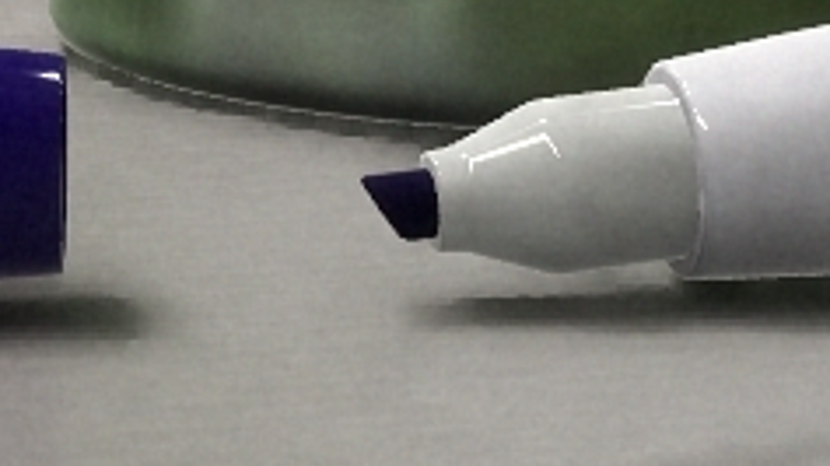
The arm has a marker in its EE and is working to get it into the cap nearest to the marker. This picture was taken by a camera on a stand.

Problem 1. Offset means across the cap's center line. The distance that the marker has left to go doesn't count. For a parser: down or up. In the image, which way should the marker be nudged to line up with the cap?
up
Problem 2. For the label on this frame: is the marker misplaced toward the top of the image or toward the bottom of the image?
Bottom
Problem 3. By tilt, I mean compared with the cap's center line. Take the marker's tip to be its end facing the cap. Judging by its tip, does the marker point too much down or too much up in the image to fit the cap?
down
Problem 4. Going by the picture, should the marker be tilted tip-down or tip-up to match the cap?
tip-up
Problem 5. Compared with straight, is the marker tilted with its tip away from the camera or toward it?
It's tilted with its tip toward the camera.
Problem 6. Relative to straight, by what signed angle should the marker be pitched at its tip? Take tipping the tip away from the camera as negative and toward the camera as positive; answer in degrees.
-10°
